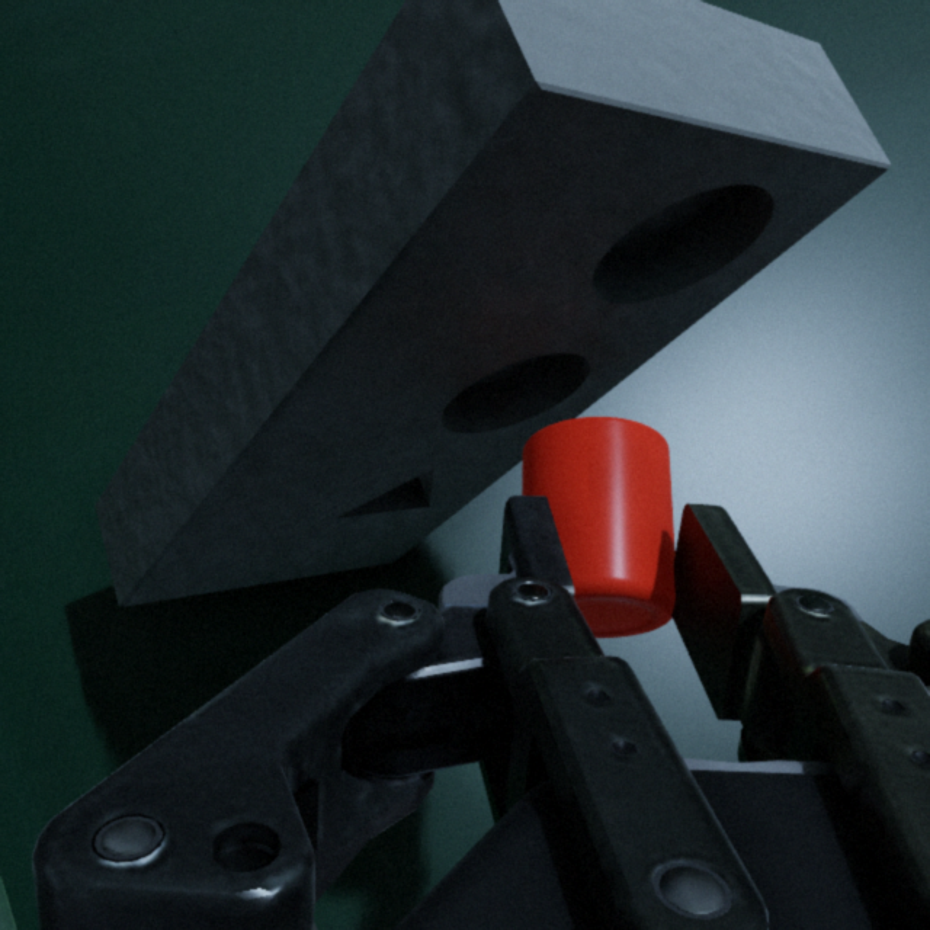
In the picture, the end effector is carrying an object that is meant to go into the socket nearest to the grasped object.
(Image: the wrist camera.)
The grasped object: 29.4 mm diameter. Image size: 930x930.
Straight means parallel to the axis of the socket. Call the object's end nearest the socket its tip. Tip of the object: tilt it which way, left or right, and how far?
19.2° to the left
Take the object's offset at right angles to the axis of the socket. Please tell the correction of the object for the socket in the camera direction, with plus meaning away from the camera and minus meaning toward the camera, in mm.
+5 mm
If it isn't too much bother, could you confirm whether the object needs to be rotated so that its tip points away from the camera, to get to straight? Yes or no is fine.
No
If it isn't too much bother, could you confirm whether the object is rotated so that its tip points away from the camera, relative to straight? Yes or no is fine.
Yes
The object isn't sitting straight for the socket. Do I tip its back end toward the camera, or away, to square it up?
Away
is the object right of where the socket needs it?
yes
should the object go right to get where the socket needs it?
no
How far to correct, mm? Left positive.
11 mm
